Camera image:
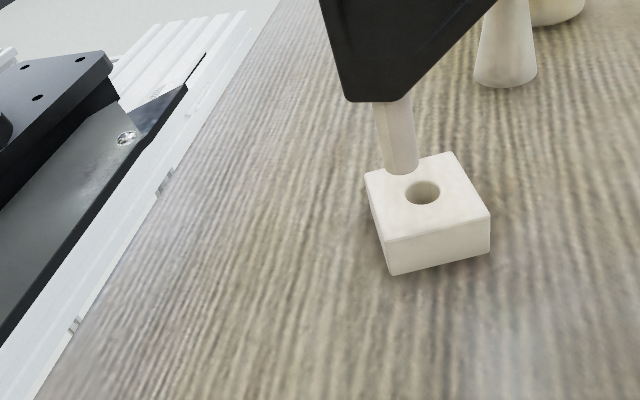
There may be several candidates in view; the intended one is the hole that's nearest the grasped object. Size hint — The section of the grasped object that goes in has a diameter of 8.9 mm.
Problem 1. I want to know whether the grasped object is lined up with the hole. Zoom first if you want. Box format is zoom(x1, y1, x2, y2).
zoom(330, 80, 540, 290)
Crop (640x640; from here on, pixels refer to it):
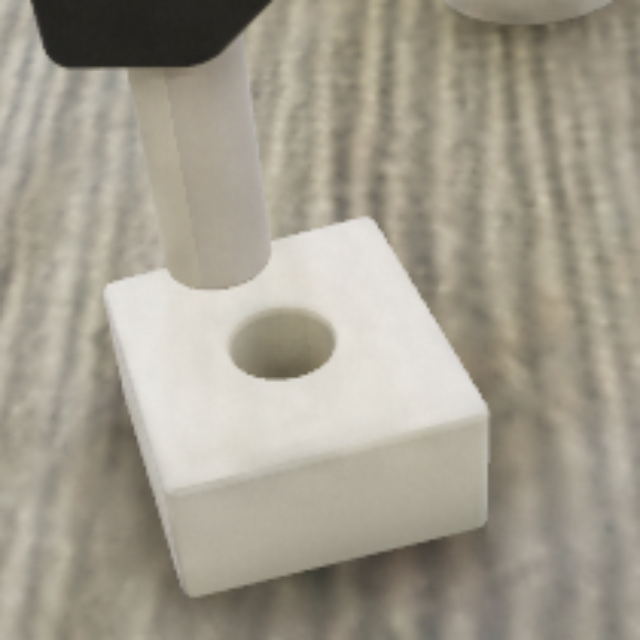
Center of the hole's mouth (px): [281, 340]
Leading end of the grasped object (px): [218, 260]
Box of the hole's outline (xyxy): [228, 305, 335, 376]
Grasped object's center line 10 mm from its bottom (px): [203, 160]
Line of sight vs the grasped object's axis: 53 deg
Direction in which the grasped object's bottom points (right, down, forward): [0.23, 0.74, 0.63]
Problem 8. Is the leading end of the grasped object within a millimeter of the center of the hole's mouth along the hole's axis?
No
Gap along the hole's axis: 16.4 mm
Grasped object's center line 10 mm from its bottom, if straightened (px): [205, 162]
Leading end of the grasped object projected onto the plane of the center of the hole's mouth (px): [238, 401]
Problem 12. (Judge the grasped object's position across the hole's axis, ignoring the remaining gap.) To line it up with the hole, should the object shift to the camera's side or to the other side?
the other side
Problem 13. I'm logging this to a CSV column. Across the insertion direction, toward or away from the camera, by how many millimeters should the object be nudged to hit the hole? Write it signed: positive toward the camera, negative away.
-7.5
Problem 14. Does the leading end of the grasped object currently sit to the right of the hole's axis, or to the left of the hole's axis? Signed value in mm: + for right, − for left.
-4.5
